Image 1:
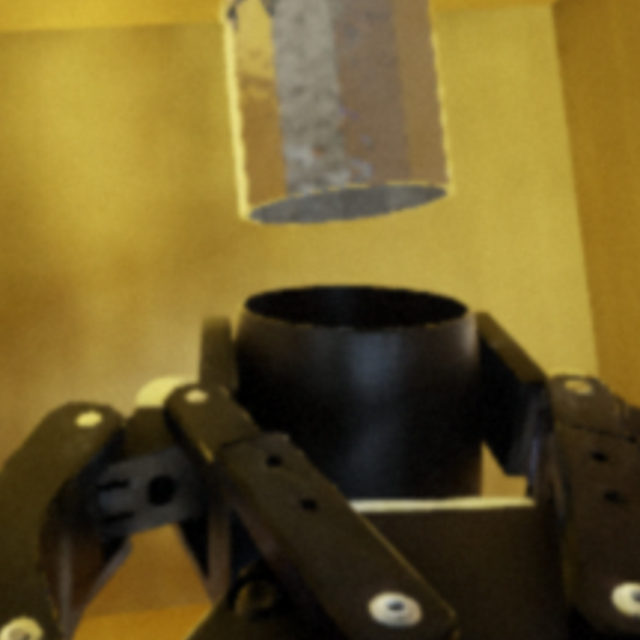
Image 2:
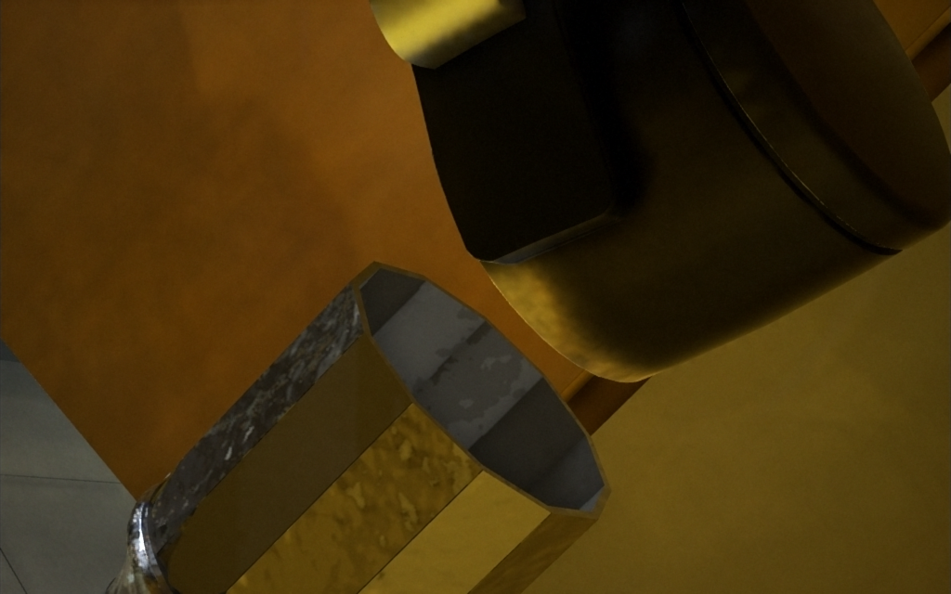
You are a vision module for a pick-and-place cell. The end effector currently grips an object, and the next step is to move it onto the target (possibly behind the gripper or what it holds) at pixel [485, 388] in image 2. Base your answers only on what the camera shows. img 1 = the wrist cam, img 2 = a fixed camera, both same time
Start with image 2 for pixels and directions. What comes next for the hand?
Tilt the object's tail end 11.6 degrees left and 9.1 degrees away from the camera, pivoting on its leading end. Move the object 9.8 mm right and 1.4 mm toward the camera. Then slide it straight on.
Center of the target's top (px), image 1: (345, 206)
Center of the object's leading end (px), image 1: (353, 302)
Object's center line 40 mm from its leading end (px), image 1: (350, 471)
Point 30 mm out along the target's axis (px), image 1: (358, 332)
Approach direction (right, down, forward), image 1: [-0.09, -0.99, 0.07]
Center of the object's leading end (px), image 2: (546, 227)
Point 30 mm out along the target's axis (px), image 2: (626, 244)
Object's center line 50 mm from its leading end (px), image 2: (836, 37)
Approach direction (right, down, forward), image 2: [-0.66, 0.68, 0.30]
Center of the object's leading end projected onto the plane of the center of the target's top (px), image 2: (438, 338)
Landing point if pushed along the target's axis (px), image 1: (342, 199)

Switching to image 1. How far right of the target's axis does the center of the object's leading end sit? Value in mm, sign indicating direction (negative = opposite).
-0.5

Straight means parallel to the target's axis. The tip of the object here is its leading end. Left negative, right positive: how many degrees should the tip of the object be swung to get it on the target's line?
-6.6°

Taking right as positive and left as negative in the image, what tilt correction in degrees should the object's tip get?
-6.6°
